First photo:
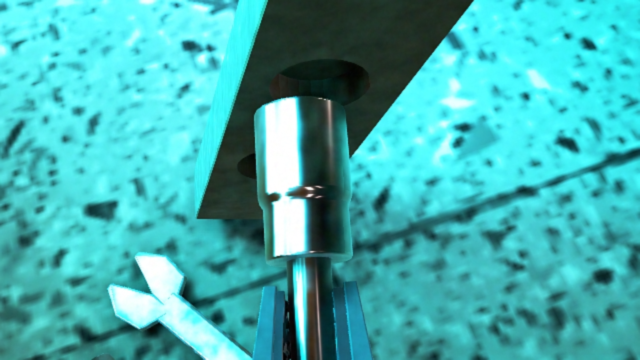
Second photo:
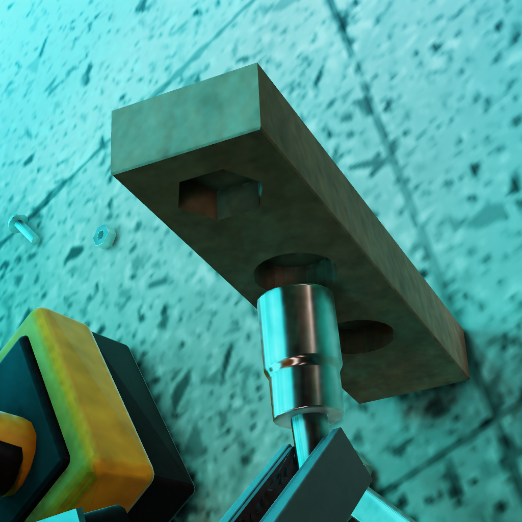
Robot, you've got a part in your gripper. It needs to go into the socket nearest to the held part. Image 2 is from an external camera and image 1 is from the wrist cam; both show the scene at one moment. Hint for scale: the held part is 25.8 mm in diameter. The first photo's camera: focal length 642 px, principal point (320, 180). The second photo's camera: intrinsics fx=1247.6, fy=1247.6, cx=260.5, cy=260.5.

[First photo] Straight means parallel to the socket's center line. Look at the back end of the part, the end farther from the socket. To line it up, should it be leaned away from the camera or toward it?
Toward it
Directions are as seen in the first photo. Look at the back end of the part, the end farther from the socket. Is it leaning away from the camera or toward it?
Away
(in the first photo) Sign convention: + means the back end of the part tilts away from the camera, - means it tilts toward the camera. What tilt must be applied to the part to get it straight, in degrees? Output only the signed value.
-6
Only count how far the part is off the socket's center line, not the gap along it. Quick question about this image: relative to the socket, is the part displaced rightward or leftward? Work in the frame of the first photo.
It's displaced leftward.
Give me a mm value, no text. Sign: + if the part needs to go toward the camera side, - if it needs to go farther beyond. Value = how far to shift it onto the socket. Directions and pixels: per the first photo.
7
